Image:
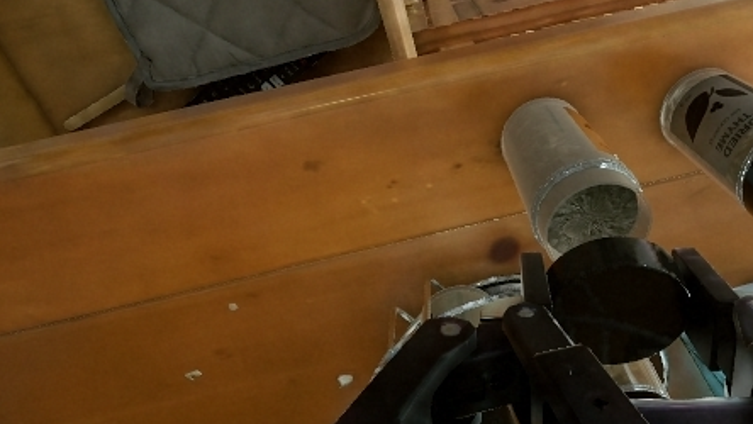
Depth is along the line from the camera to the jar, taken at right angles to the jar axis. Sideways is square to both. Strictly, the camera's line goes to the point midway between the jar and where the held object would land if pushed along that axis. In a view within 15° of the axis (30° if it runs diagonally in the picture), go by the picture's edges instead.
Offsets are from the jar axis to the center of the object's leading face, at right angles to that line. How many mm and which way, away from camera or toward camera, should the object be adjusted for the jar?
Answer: 2.3 mm toward the camera.
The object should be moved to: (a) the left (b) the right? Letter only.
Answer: b
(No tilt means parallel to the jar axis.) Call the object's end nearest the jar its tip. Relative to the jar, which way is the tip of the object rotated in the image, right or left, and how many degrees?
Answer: Right, 10.3 degrees
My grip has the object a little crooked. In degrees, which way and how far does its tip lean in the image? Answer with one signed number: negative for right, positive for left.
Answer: -10.3°
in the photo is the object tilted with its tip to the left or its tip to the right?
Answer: right
